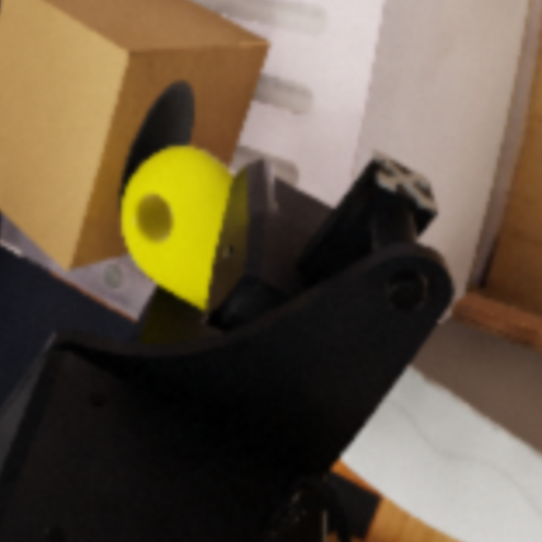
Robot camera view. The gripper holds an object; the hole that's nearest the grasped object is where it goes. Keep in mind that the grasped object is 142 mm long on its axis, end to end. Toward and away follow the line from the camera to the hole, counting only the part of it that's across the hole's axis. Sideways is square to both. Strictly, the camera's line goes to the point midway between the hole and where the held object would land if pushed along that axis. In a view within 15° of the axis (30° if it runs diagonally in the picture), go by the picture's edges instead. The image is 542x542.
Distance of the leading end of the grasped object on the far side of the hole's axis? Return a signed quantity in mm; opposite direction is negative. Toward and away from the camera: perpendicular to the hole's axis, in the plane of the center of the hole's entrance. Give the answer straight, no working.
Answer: -6.8
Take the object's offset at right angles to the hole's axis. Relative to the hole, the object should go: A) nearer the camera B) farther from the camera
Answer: B
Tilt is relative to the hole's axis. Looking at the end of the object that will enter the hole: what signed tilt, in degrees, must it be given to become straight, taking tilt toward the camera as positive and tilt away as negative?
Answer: -11°
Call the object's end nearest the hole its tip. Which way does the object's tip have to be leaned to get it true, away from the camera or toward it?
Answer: Away
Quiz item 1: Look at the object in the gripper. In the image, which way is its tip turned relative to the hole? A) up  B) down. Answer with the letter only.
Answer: A
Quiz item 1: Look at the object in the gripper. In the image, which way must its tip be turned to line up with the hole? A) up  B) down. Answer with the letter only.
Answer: B
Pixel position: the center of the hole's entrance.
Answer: (157, 156)
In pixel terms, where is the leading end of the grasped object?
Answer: (135, 179)
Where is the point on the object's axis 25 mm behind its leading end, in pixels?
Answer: (218, 249)
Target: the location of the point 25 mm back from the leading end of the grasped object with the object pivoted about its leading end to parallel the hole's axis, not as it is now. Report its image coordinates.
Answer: (215, 239)
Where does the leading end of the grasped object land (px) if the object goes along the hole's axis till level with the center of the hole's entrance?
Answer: (124, 171)
